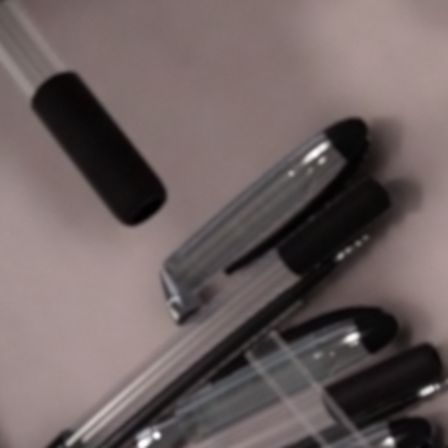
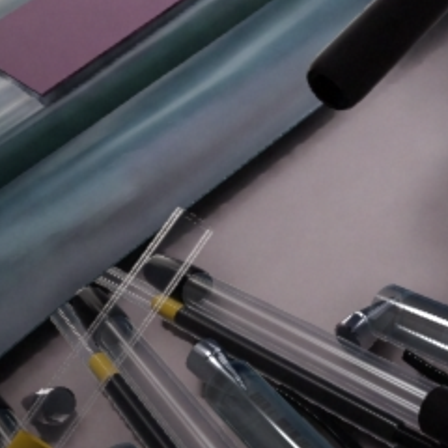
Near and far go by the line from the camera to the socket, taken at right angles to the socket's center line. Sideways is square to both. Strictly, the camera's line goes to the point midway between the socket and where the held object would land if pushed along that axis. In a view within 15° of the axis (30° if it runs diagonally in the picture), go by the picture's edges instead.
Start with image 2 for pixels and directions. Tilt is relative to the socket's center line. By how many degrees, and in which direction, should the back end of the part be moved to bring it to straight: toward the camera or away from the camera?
10°, toward the camera

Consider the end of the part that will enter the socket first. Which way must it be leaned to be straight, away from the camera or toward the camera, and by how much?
Away from the camera, 10°

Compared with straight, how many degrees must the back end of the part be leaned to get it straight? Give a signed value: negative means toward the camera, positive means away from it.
-10°

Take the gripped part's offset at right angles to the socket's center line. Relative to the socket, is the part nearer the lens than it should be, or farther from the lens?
Nearer

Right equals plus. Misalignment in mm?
-1.5 mm

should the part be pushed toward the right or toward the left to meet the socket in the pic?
toward the right

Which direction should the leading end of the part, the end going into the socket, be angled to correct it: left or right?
right

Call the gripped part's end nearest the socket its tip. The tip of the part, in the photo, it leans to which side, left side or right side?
left
